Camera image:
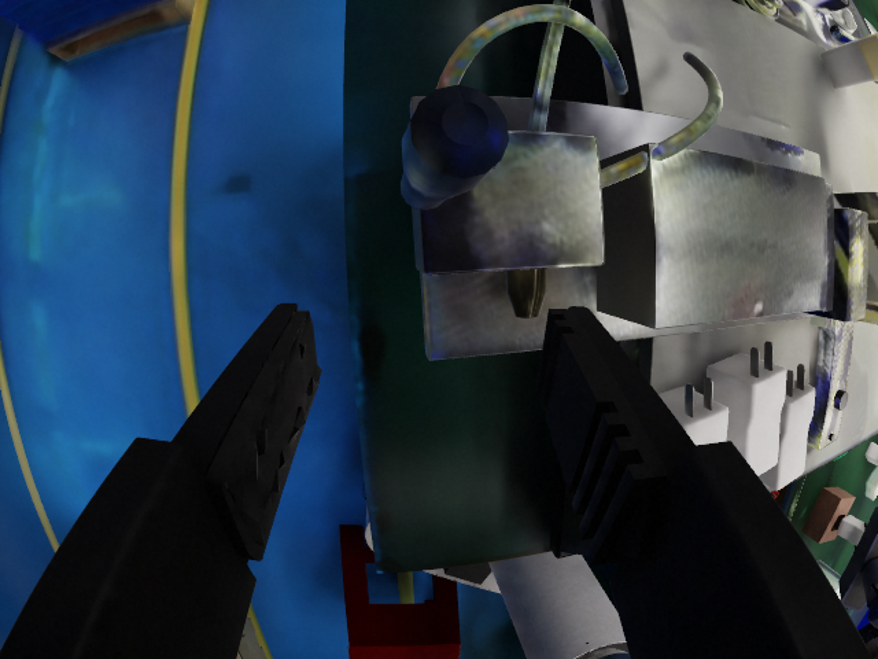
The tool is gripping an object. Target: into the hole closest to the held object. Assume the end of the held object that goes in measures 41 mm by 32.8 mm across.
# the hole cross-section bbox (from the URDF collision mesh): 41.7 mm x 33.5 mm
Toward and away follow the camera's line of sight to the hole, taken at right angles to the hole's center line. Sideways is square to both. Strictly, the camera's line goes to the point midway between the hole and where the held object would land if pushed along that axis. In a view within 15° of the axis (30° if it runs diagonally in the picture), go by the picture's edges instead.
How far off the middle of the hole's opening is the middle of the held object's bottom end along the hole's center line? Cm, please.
Can't tell exactly at this size: roughly 0 to 3 cm. A closer look would settle it.
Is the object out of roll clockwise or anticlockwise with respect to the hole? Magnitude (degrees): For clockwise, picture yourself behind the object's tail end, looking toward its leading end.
Hard to tell from this view: somewhere between 10° clockwise and 19° anticlockwise. A closer look or another angle would help.
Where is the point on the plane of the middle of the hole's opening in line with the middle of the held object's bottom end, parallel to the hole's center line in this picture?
(839, 521)
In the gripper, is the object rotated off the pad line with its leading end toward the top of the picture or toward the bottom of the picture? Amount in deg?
0°
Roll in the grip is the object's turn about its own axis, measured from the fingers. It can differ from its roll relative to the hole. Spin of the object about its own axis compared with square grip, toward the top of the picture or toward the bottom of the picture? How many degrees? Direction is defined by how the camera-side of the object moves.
Unclear from this view: probably between 4° down and 33° down. I'd look again from closer, or from another side.
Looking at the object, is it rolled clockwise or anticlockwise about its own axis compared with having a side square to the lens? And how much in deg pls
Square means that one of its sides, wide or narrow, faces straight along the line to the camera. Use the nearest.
Unclear from this view: probably between 9° anticlockwise and 38° anticlockwise. A closer look or another angle would help.
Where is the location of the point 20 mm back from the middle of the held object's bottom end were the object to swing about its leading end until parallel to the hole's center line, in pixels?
(850, 528)
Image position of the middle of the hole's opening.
(838, 522)
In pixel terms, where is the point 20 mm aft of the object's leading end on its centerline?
(850, 528)
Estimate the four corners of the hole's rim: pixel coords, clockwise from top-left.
(838, 515), (846, 514), (838, 529), (830, 531)
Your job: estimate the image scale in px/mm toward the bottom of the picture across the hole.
0.5
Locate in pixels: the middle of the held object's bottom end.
(842, 523)
